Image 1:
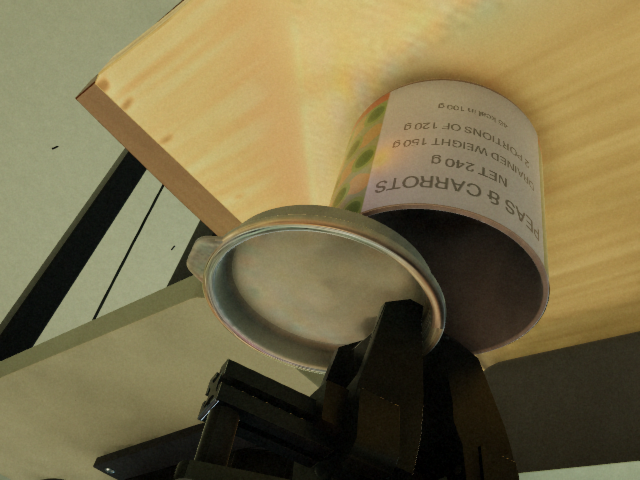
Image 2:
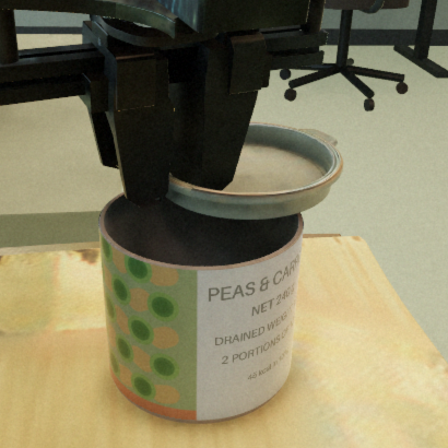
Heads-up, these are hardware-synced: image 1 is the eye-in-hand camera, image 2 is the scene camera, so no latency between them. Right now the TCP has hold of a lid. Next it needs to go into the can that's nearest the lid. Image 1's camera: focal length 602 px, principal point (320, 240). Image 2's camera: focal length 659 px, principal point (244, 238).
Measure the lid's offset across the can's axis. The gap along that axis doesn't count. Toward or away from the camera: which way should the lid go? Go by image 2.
Toward the camera
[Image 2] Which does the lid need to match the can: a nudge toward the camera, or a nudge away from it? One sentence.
It needs a nudge toward the camera.
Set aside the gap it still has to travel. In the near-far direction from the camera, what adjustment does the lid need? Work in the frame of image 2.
Move it nearer the camera.
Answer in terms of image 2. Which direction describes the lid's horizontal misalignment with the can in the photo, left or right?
Right
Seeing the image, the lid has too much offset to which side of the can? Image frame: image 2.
The right
